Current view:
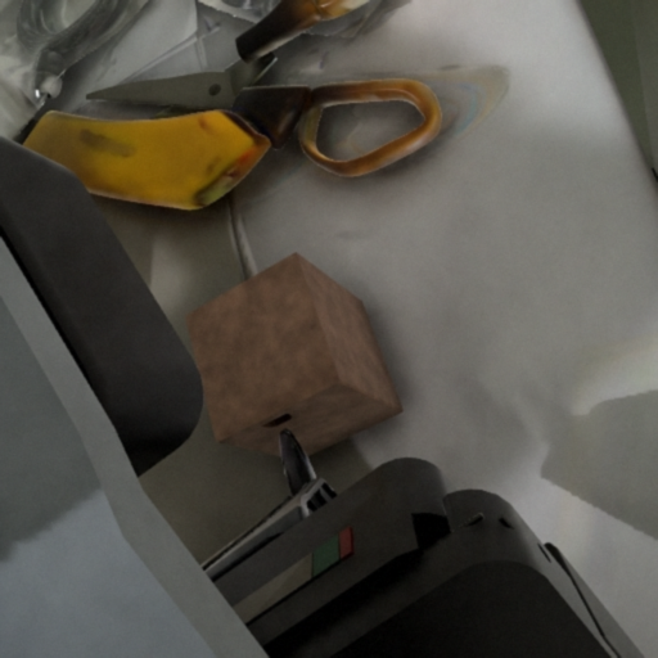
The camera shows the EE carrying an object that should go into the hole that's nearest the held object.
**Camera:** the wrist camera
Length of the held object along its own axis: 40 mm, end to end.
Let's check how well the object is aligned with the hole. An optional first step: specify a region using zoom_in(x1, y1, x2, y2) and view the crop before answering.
zoom_in(240, 380, 380, 520)
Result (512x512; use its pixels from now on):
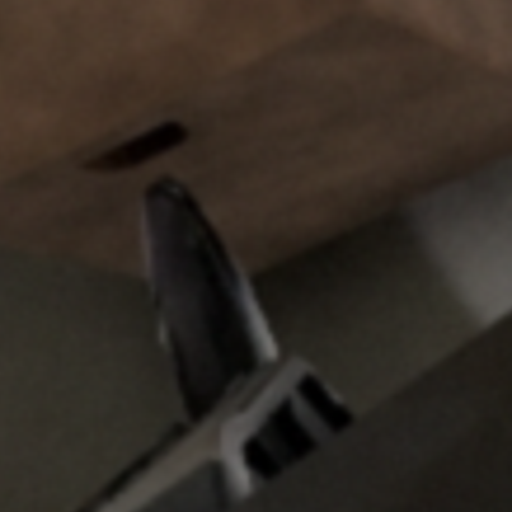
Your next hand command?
Swing the object's back end 3° left and 16° farther from the camera, pivoting on its leading end. Shift the object 0.0012 m left and 0.0030 m closer to the camera. Then push it straight in.
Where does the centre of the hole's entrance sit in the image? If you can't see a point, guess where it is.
(139,149)
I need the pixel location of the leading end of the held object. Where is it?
(169,190)
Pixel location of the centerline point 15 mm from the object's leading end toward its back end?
(227,355)
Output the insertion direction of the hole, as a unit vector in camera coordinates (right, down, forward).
[-0.30, -0.86, 0.42]
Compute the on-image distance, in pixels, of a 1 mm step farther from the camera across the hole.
4.5
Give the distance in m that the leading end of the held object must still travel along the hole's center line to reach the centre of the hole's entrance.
0.0027 m
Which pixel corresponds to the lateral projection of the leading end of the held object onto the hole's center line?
(149,183)
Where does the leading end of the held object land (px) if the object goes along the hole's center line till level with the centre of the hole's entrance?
(159,157)
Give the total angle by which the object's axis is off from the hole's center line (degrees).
16°
